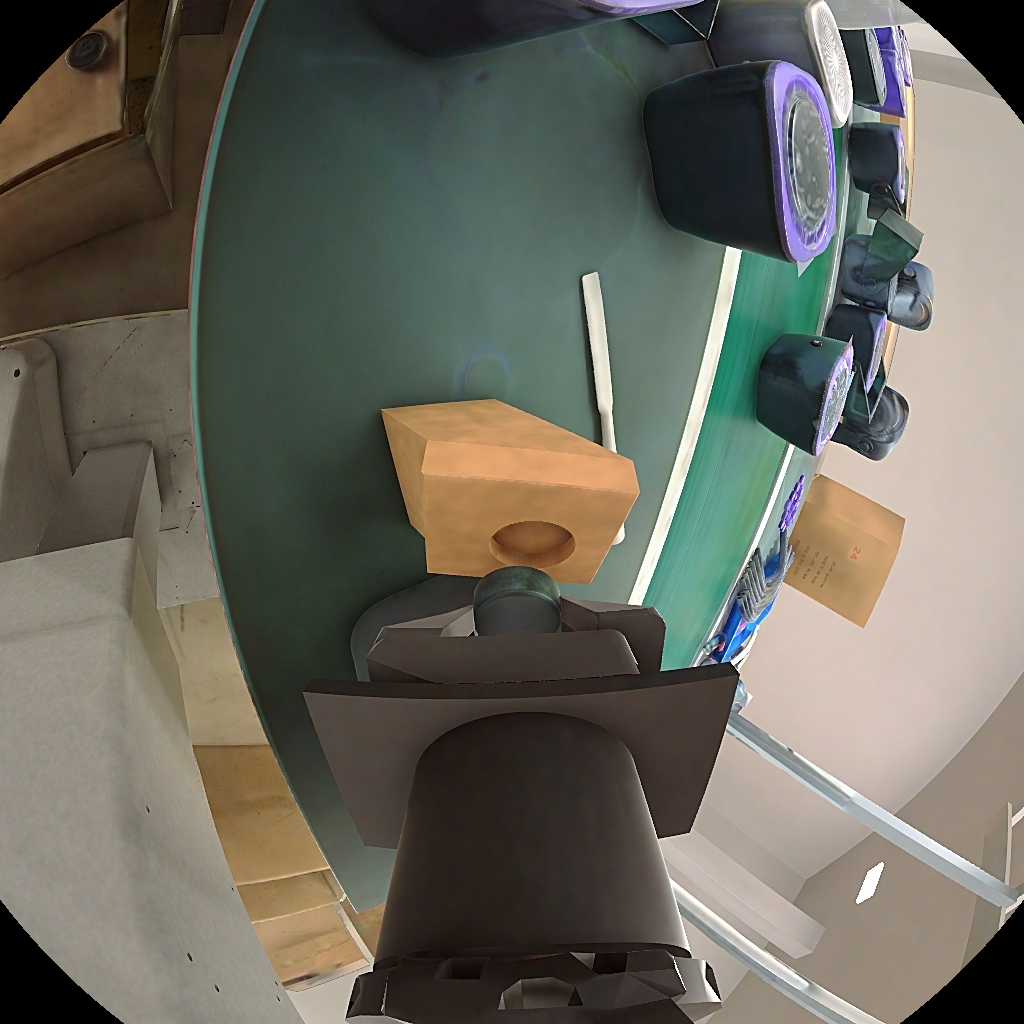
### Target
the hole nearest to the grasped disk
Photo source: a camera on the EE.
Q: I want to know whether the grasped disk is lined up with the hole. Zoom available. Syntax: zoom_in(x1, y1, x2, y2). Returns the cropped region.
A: zoom_in(420, 460, 630, 670)
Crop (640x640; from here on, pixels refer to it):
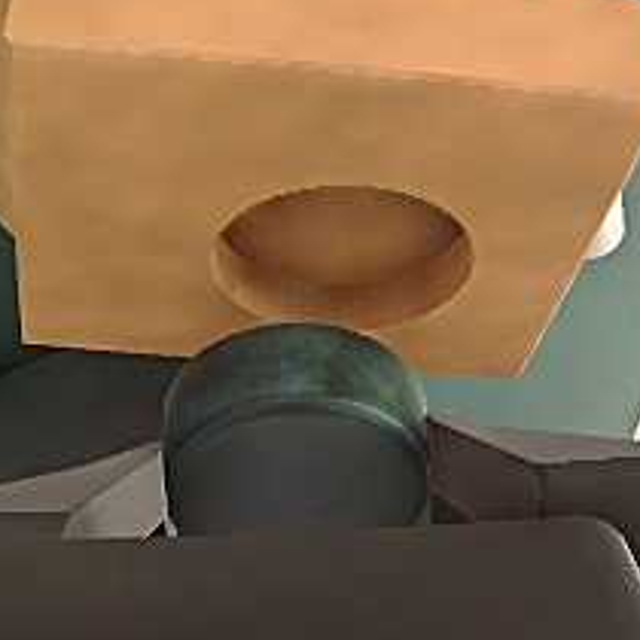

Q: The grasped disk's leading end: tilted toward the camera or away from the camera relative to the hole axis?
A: Away

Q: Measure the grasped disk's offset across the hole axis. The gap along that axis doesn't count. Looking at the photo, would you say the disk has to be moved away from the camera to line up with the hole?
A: No

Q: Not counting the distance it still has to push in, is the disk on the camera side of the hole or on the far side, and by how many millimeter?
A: On the far side, 5.8 mm.

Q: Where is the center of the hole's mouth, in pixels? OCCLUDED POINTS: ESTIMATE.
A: (342, 264)

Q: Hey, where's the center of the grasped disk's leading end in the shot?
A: (295, 417)

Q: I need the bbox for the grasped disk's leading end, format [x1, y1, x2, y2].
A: [165, 321, 425, 500]

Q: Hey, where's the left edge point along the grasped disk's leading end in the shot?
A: (164, 419)

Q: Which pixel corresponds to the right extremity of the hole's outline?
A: (474, 263)

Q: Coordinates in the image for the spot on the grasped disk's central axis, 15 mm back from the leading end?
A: (297, 494)

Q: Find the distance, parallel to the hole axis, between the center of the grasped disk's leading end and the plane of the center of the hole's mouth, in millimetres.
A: 23.0 mm

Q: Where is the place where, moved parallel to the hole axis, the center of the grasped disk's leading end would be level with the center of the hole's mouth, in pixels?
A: (296, 285)
